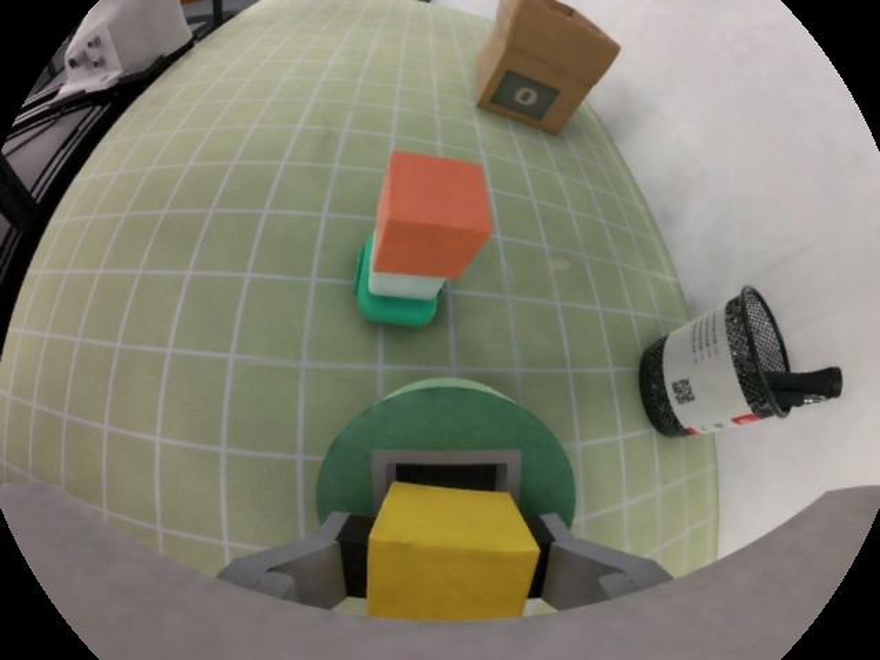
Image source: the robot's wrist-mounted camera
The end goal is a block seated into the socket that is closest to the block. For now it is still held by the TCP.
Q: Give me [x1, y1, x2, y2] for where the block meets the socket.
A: [350, 440, 570, 660]
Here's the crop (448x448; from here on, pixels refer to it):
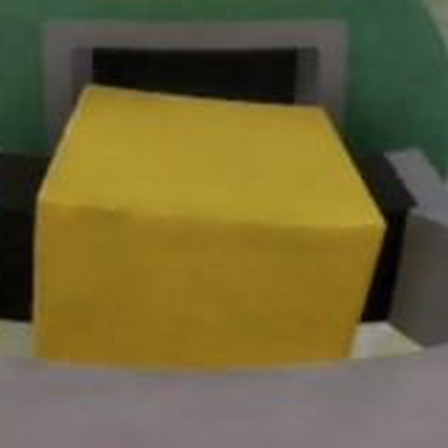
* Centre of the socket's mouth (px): (193, 161)
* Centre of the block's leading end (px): (190, 199)
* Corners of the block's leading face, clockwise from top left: (84, 80), (324, 104), (285, 292), (69, 271)
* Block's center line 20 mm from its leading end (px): (189, 277)
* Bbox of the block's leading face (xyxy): [69, 80, 324, 292]
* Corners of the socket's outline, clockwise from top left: (69, 45), (321, 46), (306, 252), (79, 251)
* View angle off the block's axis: 31°
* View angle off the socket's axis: 28°
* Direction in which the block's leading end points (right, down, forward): [0.02, 0.10, 1.00]
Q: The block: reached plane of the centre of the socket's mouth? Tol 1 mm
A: Yes
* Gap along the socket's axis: 0.7 mm
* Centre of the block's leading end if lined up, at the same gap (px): (193, 163)
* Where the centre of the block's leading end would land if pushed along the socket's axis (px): (190, 197)
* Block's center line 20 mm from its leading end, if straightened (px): (189, 278)
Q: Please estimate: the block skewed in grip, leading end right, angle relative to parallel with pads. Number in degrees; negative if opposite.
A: 1
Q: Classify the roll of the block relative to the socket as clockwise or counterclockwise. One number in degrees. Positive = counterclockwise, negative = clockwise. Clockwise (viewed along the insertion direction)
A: -6
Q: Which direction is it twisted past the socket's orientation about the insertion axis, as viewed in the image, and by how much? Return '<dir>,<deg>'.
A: clockwise,6
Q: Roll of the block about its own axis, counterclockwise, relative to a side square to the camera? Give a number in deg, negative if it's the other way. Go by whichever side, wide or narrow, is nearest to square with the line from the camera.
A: -6
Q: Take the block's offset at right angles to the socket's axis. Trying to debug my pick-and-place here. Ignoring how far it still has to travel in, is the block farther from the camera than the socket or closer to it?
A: Farther
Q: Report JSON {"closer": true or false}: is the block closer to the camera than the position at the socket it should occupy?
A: {"closer": false}
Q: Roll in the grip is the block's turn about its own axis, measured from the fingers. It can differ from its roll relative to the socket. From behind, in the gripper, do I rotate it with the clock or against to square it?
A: against
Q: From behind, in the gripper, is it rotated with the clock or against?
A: with
